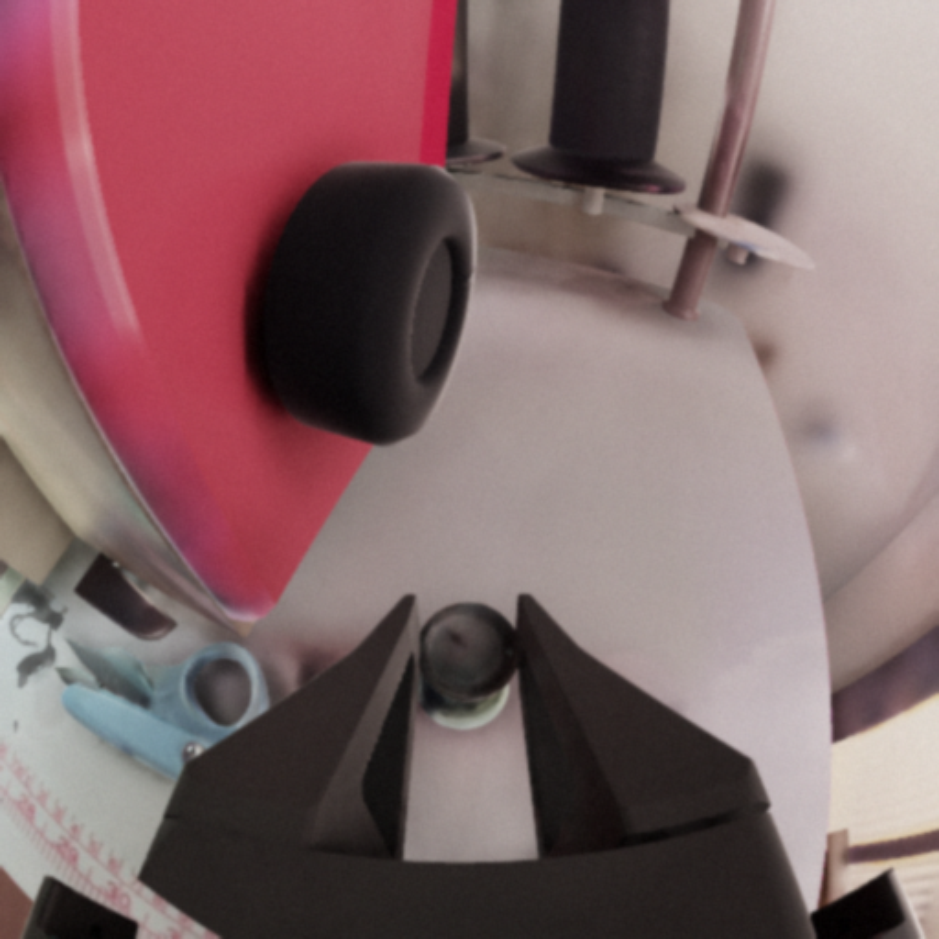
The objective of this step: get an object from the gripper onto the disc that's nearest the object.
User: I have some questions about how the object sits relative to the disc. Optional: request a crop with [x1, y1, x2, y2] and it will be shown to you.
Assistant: [330, 570, 560, 800]
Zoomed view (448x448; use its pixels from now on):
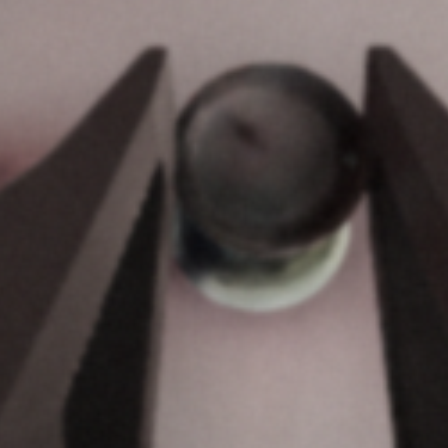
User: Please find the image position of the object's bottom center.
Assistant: (270, 159)
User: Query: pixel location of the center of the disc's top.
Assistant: (258, 220)
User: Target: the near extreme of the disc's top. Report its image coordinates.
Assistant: (242, 305)
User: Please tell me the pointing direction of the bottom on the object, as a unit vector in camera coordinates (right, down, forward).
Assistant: [0.01, 0.58, 0.82]
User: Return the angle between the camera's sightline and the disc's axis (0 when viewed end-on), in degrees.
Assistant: 16
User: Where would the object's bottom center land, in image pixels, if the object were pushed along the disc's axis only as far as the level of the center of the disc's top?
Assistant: (259, 218)
